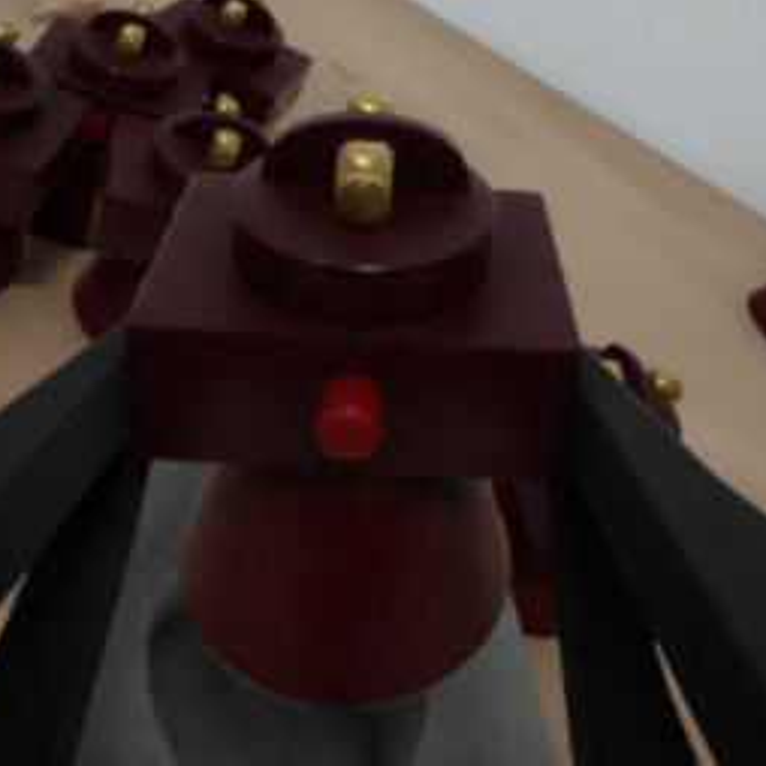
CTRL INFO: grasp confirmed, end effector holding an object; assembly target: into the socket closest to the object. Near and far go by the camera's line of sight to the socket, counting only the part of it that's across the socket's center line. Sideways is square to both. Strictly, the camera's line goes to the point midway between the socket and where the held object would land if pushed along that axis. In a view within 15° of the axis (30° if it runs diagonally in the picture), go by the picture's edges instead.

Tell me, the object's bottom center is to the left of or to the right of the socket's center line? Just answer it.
Left

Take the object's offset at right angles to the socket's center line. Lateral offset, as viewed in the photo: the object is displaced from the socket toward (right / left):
Left

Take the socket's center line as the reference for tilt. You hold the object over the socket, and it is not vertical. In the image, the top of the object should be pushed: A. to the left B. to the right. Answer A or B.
B

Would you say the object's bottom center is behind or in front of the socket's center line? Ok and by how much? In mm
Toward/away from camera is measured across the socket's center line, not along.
6 mm in front

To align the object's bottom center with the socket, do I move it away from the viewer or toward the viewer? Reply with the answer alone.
Away
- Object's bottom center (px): [346, 547]
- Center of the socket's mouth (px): [292, 656]
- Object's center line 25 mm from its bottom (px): [354, 397]
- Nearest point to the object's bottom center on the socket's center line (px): [373, 522]
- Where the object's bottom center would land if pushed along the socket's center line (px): [265, 683]
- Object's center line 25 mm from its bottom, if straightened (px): [418, 424]
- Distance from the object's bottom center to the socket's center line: 6 mm
